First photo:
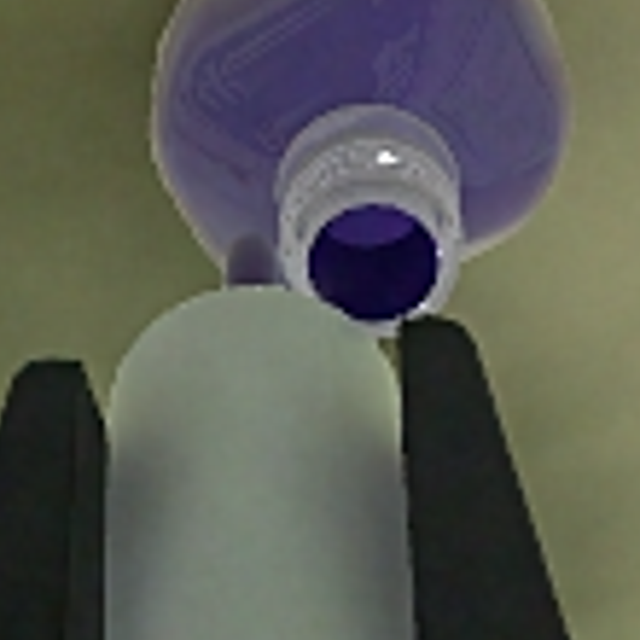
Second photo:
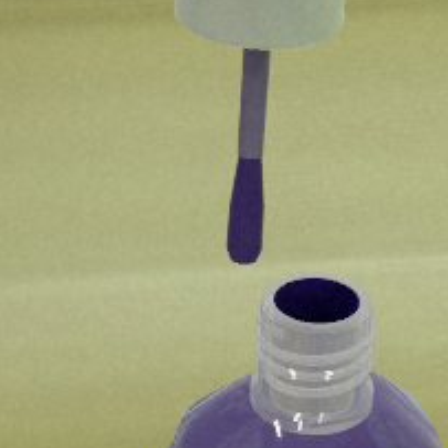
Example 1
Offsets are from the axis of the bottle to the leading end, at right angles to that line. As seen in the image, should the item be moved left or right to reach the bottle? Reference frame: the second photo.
Right

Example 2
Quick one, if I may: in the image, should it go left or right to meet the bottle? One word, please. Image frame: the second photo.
right

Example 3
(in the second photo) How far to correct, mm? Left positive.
-8 mm

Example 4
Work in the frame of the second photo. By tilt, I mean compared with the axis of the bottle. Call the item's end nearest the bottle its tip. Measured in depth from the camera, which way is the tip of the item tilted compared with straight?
Toward the camera

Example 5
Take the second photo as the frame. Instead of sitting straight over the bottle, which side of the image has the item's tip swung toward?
Left

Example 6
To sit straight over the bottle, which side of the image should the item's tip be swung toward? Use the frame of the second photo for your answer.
Right

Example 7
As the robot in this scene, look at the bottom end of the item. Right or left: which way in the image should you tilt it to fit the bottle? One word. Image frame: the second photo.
right

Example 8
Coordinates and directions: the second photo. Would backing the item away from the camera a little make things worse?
Yes

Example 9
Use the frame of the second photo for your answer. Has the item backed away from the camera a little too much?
Yes

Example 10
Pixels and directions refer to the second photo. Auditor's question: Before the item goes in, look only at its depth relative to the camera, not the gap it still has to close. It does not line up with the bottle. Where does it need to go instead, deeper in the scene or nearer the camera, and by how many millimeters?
Nearer the camera, 3 mm
